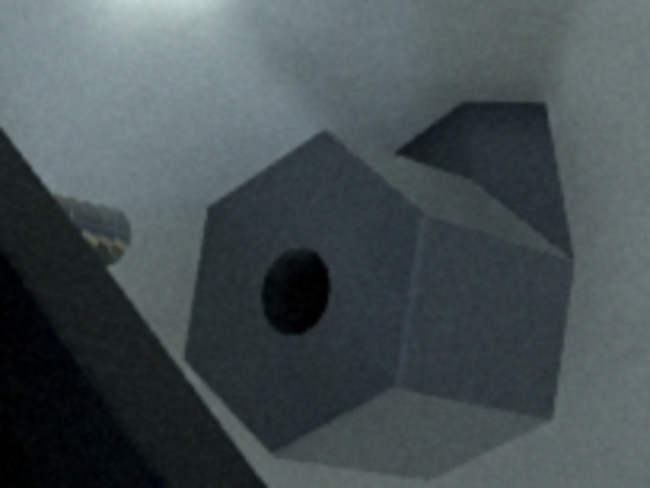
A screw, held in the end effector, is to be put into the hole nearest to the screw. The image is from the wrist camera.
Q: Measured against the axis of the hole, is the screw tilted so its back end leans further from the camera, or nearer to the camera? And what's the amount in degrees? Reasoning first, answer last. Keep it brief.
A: If it were straight, the screw would be seen about 48° from end-on
It's seen about 48° from end-on
Its back end leans 48 - 48 = 0°
Answer: 0°
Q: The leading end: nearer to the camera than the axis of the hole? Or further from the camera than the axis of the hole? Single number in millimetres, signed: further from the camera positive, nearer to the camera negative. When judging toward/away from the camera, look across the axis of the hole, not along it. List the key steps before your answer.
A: Leading end at [119, 239], hole at [295, 291]
Gap along the axis ≈ 28.0 mm
Pushed straight in, it lands at [368, 301]
Its miss has a component of 72.9 px nearer to the camera
Scale that way ≈ 9.18 px/mm
Offset = 72.9 / 9.18 = 7.9 mm
Answer: -7.9
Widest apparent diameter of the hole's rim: 90 px
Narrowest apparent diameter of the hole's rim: 67 px
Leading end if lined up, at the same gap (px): [47, 230]
